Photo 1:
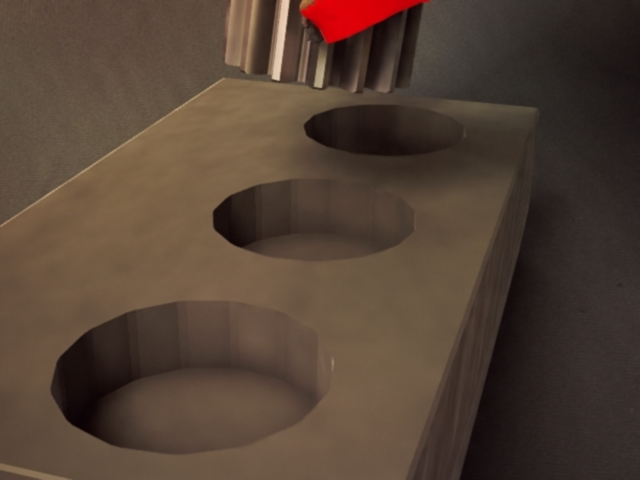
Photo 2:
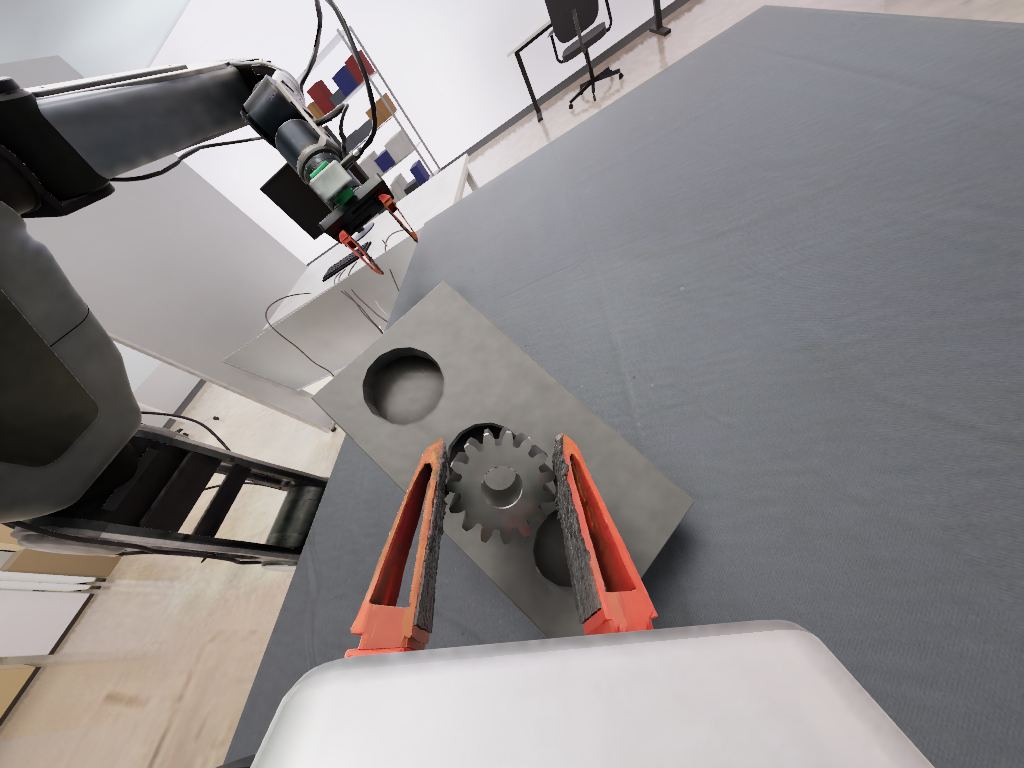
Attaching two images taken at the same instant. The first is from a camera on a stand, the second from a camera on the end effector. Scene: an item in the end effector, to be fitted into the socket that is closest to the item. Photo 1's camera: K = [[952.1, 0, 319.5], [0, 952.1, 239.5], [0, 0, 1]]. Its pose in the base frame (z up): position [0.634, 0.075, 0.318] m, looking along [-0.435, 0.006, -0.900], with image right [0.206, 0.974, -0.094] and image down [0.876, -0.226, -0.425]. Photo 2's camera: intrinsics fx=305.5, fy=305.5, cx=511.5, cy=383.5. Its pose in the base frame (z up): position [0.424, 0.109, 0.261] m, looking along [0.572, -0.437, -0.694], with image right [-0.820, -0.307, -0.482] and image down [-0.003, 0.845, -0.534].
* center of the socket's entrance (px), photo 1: (314, 215)
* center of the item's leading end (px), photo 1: (316, 70)
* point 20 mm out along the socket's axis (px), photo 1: (315, 132)
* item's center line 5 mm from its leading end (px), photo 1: (319, 48)
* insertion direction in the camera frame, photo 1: [-0.01, 0.91, 0.42]
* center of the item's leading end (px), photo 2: (499, 473)
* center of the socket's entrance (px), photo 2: (486, 464)
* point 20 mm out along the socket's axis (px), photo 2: (485, 465)
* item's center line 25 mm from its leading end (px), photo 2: (501, 487)
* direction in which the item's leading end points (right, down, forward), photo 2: [-0.08, 0.08, 0.99]
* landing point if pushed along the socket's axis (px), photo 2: (498, 469)
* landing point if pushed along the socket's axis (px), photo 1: (315, 203)

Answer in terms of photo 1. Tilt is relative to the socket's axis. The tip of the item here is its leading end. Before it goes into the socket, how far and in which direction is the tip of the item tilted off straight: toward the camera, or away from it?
5° toward the camera

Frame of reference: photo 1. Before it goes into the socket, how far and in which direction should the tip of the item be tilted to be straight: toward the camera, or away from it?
5° away from the camera

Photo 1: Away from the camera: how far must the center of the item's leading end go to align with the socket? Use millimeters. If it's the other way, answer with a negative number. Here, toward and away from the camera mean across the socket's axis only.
-7.3

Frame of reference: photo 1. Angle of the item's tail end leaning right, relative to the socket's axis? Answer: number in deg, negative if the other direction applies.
8

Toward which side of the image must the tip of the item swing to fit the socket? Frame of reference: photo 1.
Right

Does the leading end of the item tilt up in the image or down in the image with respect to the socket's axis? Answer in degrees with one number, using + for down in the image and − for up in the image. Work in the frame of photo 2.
-9

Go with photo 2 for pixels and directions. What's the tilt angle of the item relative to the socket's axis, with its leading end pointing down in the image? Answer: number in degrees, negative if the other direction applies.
-9
